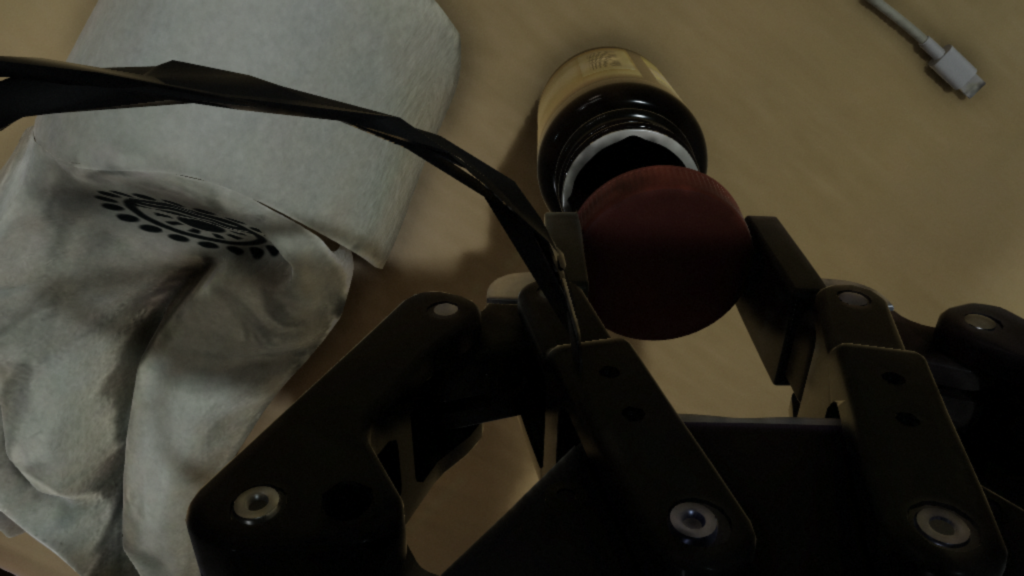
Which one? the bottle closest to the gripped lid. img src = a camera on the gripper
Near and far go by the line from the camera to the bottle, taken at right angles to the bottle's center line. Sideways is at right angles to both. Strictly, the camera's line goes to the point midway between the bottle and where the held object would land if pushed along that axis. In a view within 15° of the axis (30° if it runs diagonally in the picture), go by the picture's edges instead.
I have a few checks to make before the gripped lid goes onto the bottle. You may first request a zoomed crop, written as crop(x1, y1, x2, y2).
crop(460, 90, 820, 450)
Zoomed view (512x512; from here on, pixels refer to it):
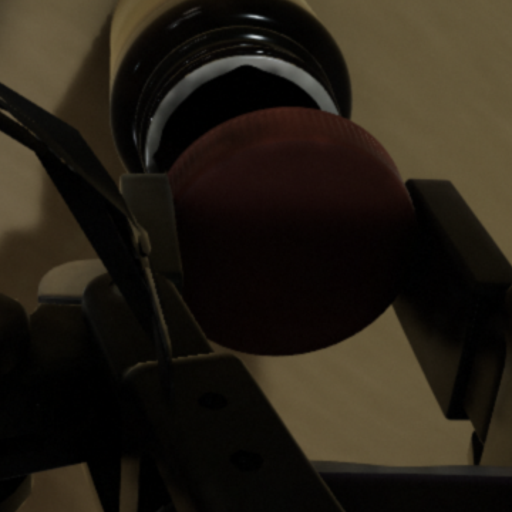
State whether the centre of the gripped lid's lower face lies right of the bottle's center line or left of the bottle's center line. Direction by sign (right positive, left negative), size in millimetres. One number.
+1.6
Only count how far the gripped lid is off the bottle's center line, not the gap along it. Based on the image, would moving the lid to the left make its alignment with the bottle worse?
No
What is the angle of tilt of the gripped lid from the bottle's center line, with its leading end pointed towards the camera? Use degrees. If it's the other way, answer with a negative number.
+6
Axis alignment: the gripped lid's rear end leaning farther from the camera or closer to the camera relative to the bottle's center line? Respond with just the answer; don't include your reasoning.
Farther
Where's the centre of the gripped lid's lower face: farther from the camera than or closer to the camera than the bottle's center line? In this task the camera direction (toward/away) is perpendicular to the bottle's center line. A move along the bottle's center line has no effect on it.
Farther
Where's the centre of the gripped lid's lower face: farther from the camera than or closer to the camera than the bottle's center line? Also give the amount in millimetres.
6.9 mm farther
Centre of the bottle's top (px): (243, 153)
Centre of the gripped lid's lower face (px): (277, 221)
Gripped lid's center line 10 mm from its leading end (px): (285, 253)
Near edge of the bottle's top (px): (212, 61)
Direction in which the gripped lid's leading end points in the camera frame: [0.03, -0.56, 0.83]
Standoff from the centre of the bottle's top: 16.1 mm
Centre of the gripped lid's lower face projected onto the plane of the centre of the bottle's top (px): (264, 184)
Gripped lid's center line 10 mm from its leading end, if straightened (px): (286, 247)
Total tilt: 7°
